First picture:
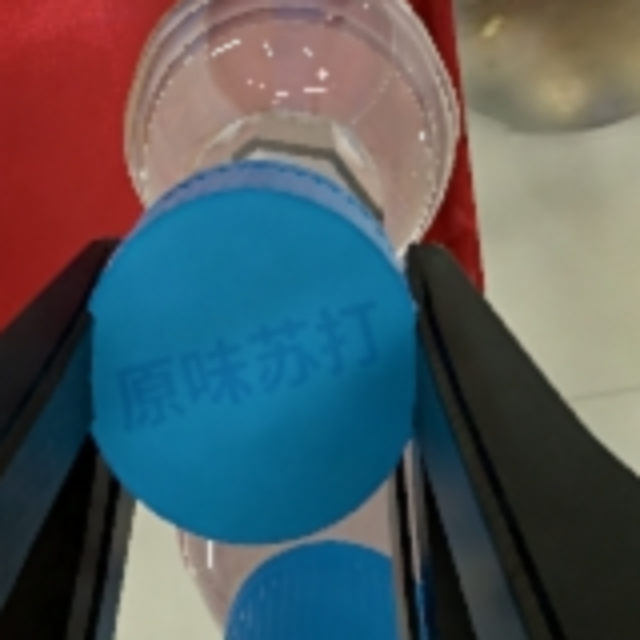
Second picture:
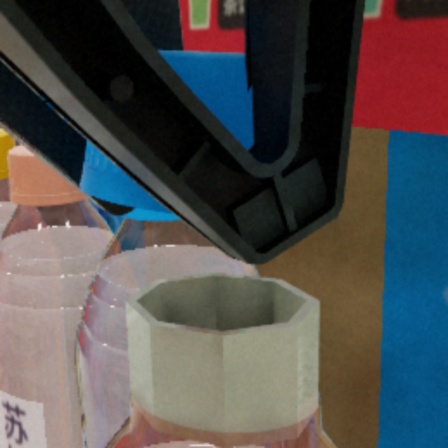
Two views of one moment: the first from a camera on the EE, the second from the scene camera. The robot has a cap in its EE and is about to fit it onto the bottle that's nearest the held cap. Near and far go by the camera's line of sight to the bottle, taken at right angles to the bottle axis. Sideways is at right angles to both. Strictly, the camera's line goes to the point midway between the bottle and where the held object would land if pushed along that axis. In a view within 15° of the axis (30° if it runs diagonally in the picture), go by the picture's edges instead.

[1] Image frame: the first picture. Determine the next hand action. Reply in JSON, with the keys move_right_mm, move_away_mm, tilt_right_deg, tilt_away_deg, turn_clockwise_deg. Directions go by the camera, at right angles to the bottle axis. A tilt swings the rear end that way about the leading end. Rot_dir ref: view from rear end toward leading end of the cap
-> {"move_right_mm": 1.6, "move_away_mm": -2.5, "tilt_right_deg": 0, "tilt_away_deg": 10, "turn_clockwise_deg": 0}
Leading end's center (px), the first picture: (257, 310)
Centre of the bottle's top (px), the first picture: (280, 239)
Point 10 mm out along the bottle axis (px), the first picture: (277, 270)
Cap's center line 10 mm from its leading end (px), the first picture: (254, 336)
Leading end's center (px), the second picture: (193, 196)
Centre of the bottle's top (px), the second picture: (218, 300)
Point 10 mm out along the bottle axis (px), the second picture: (216, 234)
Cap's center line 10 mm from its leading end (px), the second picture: (203, 124)
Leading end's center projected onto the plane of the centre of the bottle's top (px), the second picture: (196, 299)
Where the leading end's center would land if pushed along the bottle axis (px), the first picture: (264, 257)

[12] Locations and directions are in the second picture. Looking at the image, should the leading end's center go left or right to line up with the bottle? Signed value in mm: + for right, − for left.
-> +2.9
